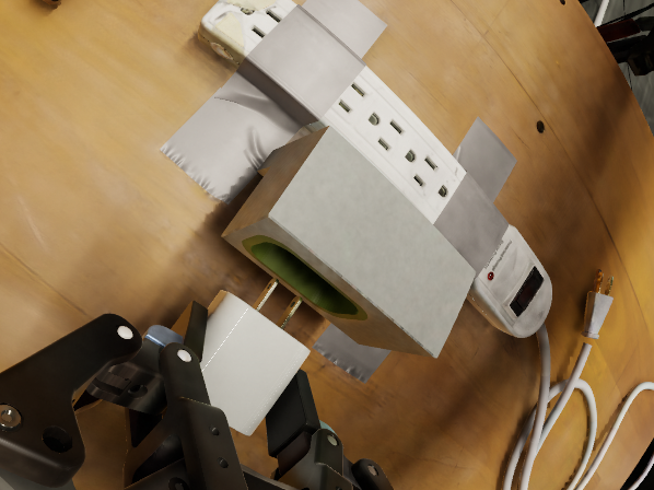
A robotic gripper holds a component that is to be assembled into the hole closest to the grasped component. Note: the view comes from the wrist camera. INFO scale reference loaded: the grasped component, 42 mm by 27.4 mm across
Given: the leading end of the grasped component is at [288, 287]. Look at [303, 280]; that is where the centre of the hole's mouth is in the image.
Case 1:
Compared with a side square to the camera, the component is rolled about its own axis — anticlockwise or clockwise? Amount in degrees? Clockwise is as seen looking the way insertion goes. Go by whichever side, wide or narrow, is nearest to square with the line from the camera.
20 degrees clockwise
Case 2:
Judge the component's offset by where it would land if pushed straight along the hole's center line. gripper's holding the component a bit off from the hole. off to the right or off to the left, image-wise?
to the left
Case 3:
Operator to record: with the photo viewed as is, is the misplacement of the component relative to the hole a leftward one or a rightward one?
Leftward
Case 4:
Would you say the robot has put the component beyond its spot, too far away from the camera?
Yes
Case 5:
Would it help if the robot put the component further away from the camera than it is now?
No
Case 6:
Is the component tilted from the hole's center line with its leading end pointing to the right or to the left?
Right
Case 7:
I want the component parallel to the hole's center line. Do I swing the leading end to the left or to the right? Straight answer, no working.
Left
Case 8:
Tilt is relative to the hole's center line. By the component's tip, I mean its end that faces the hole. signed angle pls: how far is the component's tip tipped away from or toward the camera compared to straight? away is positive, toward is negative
-5°
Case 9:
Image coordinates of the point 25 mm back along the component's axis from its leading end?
[252, 338]
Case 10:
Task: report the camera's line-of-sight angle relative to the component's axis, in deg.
81
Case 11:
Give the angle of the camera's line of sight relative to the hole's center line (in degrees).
74
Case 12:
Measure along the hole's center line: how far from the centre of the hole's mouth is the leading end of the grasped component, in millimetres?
3.6 mm
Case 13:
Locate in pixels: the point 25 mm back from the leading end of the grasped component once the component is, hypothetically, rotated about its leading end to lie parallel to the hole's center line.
[254, 339]
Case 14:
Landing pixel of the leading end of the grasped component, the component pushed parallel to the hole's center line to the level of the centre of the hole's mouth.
[292, 280]
